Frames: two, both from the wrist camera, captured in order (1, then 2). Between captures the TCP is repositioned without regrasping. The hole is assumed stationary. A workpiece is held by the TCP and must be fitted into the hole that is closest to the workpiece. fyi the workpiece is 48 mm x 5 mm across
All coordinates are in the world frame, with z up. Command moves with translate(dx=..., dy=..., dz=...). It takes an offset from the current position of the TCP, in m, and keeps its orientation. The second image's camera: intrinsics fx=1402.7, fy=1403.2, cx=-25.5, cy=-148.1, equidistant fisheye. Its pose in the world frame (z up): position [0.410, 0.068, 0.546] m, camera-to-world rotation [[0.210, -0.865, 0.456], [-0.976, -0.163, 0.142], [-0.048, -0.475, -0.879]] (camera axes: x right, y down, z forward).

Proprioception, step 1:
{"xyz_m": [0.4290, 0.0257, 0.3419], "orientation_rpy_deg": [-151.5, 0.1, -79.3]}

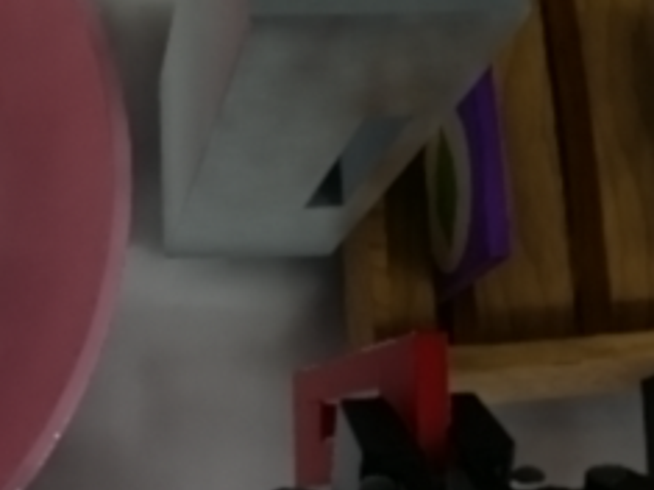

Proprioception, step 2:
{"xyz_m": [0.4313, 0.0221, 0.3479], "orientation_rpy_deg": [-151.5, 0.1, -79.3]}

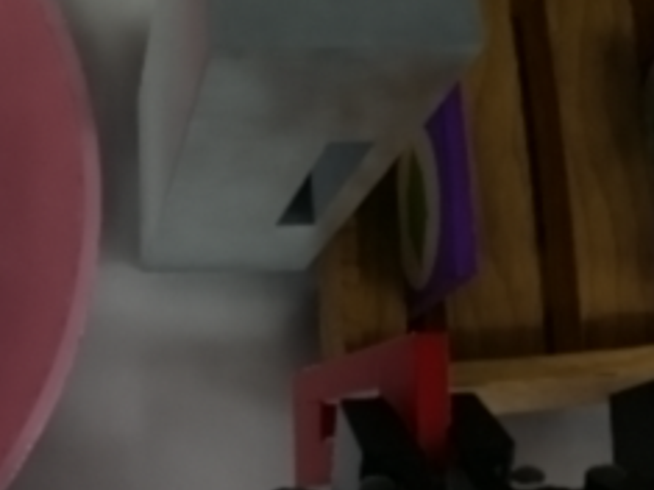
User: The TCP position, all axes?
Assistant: [0.4313, 0.0221, 0.3479]
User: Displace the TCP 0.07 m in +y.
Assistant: translate(dx=0.0000, dy=0.0700, dz=0.0000)
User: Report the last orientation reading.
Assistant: [-151.5, 0.1, -79.3]
